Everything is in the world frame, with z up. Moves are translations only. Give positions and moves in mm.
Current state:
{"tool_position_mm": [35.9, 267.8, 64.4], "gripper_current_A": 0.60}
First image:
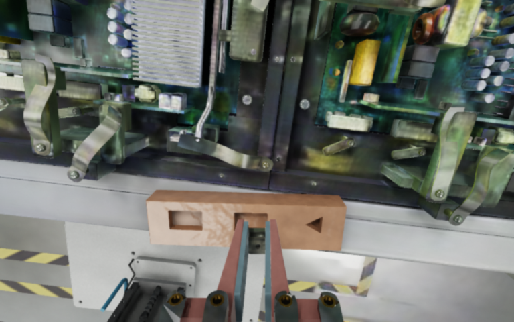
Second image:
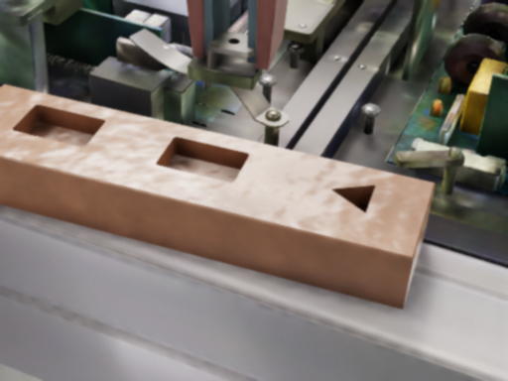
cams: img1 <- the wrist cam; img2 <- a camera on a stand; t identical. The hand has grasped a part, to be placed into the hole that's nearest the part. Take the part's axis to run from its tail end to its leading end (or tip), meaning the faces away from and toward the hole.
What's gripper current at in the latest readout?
0.60 A
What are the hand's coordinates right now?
[35.9, 267.8, 64.4]
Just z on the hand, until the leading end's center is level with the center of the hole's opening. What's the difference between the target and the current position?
[0.0, 0.0, -31.4]
